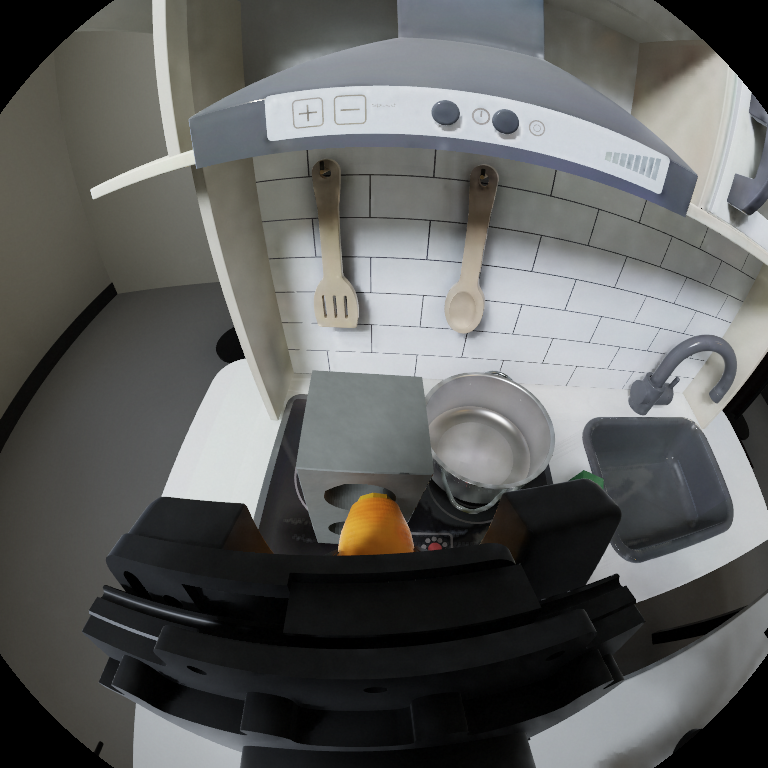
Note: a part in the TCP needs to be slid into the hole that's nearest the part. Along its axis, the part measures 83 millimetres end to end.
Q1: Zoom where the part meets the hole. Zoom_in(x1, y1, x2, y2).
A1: zoom_in(280, 430, 460, 610)
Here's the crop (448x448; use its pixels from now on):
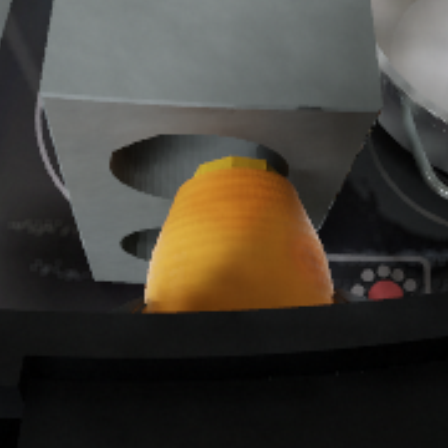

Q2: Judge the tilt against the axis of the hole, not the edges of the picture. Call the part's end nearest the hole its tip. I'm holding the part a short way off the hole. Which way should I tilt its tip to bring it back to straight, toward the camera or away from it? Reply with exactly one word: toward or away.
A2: toward

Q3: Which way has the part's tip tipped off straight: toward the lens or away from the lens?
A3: Away from the lens, by 8°.
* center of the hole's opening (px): [198, 171]
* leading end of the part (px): [235, 177]
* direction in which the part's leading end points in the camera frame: [-0.04, -0.63, 0.78]
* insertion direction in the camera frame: [-0.02, -0.73, 0.68]
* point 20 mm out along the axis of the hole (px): [196, 259]
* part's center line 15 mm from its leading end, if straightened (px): [235, 244]
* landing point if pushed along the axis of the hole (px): [235, 170]
